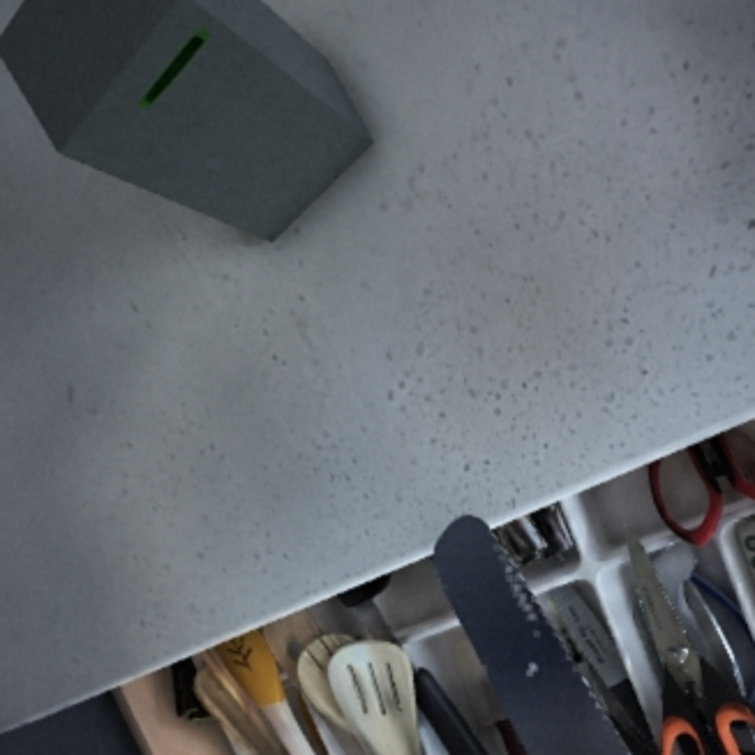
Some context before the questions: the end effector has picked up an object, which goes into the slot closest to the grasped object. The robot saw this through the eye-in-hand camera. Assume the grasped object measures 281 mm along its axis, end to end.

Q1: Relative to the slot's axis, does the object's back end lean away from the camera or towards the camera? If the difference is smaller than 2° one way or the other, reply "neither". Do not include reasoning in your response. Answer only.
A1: Towards

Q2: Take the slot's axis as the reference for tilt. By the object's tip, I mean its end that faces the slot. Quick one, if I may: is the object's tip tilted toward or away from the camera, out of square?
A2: Away

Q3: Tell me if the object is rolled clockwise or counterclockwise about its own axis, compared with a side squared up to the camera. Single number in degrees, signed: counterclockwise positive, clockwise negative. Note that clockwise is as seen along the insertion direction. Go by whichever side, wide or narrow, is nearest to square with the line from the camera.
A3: 33.7

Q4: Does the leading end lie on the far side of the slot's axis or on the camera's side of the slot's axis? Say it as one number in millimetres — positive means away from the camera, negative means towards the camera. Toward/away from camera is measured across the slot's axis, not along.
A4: 4.8

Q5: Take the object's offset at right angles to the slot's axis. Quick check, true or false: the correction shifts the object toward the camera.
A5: True
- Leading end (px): (447, 528)
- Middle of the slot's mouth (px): (173, 70)
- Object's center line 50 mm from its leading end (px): (513, 640)
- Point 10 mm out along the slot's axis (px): (188, 97)
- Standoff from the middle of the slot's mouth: 177.2 mm
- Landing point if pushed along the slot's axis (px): (186, 82)
